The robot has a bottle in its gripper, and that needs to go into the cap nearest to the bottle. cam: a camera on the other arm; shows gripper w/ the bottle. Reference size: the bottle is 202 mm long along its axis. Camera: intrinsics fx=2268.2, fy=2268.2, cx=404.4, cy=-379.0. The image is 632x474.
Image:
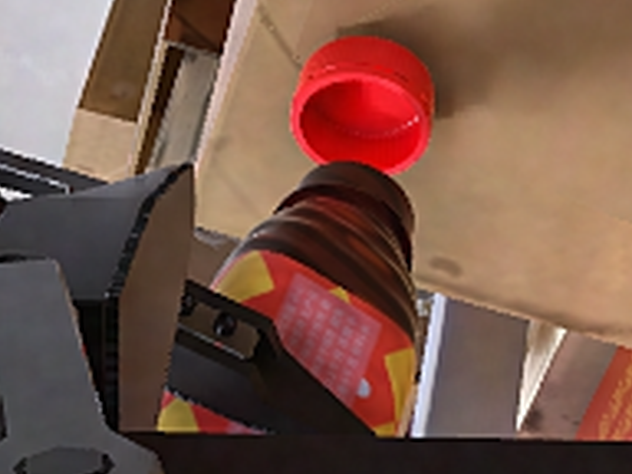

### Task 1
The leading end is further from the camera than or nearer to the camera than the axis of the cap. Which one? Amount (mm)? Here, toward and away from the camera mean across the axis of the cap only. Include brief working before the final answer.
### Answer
Leading end at [353, 214], cap at [360, 126]
Gap along the axis ≈ 31.8 mm
Pushed straight in, it lands at [367, 132]
Its miss has a component of 4.0 px further from the camera
Scale that way ≈ 2.63 px/mm
Offset = 4.0 / 2.63 = 1.5 mm
Final answer: 1.5 mm further
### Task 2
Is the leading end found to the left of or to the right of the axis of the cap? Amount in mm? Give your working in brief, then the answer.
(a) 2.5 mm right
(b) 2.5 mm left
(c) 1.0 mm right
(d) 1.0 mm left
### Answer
Leading end at [353, 214], cap at [360, 126]
Gap along the axis ≈ 31.8 mm
Pushed straight in, it lands at [367, 132]
Its miss has a component of 8.8 px to the right
Scale that way ≈ 3.55 px/mm
Offset = 8.8 / 3.55 = 2.5 mm
Final answer: a
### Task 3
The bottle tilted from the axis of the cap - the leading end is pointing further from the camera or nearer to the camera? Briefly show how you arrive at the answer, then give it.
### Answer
If it were straight, the bottle would be seen about 46° from end-on
It's seen about 37° from end-on
Its tail end leans 46 - 37 = 9° nearer to the camera, so its leading end points further from the camera
Final answer: Further
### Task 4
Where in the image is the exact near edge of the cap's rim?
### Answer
[367, 81]
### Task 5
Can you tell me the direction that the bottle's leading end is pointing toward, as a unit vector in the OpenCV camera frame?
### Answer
[0.22, -0.34, 0.92]
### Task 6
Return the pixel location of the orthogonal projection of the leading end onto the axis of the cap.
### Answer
[345, 208]
